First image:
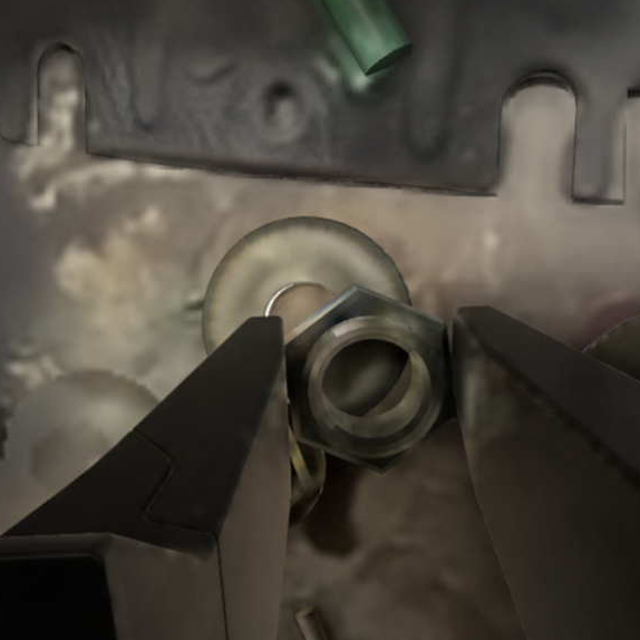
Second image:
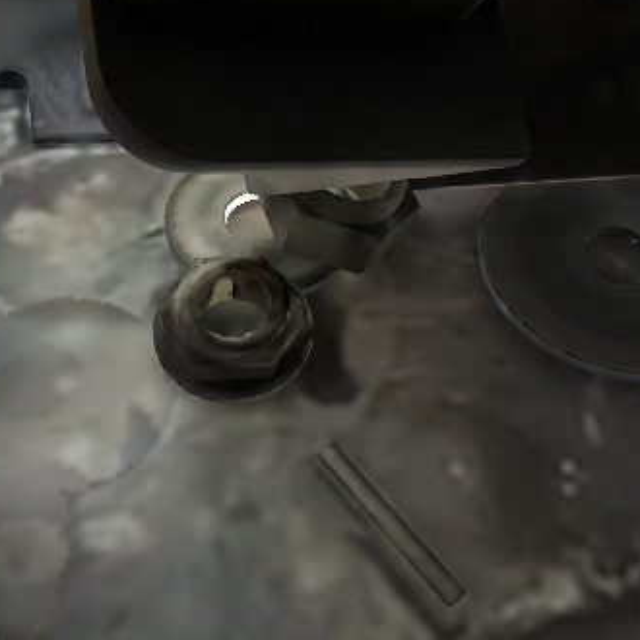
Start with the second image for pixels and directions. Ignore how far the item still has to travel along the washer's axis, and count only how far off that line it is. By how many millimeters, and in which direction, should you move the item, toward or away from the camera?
3 mm away from the camera

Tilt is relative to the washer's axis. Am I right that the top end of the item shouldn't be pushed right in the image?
Yes

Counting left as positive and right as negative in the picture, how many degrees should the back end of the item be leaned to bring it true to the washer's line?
12°

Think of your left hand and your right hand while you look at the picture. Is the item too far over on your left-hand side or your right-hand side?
It's too far over on the right-hand side.

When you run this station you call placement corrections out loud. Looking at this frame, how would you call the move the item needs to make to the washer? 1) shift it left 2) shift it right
1

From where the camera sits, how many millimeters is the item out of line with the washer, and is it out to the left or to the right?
10 mm, to the right
